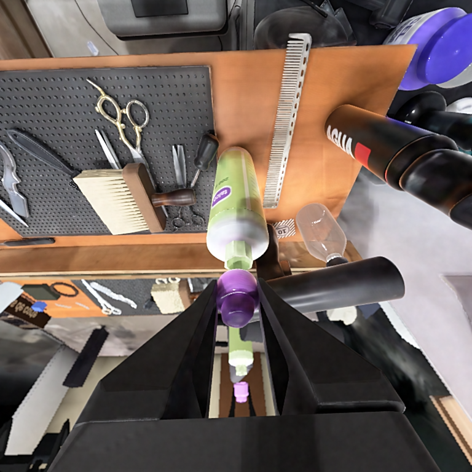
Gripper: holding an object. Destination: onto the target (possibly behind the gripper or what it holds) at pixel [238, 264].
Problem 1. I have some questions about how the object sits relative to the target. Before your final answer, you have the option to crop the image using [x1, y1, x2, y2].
[170, 230, 280, 340]
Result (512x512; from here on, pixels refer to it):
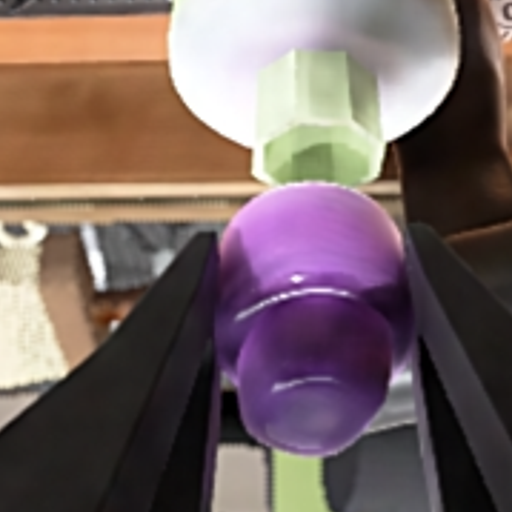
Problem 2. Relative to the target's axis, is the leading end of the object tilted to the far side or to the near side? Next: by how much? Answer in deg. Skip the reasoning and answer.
Far side, 17.0°
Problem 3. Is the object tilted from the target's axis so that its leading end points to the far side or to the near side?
Far side
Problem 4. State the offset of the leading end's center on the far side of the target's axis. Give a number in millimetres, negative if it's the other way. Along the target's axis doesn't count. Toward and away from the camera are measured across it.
+2
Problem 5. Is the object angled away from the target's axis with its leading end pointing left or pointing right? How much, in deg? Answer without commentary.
Left, 1.4°
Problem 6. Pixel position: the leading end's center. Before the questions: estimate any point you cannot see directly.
(310, 252)
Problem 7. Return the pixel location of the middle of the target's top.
(317, 160)
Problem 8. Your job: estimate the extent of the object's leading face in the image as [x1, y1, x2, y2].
[218, 178, 401, 320]
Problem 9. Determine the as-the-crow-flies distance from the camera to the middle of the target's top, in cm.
13.6 cm
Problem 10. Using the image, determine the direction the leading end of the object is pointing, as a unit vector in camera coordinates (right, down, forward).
[-0.03, -0.45, 0.89]
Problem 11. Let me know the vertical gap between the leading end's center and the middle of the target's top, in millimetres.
16 mm
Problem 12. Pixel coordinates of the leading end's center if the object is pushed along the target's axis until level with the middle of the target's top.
(308, 166)
